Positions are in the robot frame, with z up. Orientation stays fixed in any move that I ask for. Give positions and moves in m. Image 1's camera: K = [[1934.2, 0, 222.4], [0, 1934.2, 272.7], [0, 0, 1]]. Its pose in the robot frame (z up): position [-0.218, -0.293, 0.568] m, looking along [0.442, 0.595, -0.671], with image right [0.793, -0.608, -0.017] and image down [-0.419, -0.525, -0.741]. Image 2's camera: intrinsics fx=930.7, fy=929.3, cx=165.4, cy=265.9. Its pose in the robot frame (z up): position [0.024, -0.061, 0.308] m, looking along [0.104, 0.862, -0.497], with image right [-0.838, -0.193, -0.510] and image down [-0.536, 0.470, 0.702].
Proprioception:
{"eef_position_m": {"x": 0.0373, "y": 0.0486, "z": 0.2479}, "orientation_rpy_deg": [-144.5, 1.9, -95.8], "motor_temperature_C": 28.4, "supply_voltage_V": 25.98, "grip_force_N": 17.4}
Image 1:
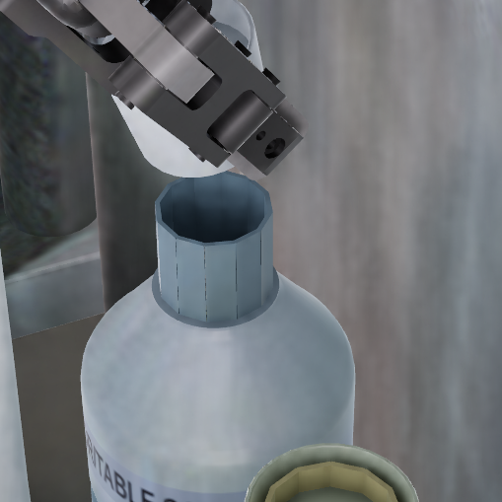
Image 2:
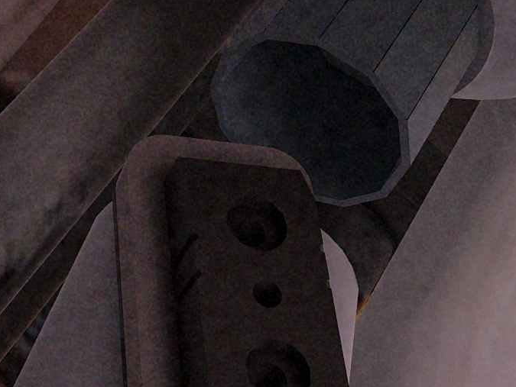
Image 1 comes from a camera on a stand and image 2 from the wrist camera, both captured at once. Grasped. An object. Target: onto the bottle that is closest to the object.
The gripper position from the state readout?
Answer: {"x": 0.0373, "y": 0.0486, "z": 0.2479}

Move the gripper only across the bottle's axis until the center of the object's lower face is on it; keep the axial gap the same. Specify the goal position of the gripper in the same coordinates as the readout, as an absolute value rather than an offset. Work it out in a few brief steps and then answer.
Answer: Now at {"x": 0.0373, "y": 0.0486, "z": 0.2479}
Move by {"x": 0.0017, "y": -0.0007, "z": 0.0000}
x: 0.0373 + 0.0017 = 0.0390
y: 0.0486 - 0.0007 = 0.0479
z: 0.2479 + 0.0000 = 0.2479
Answer: {"x": 0.0390, "y": 0.0479, "z": 0.2479}
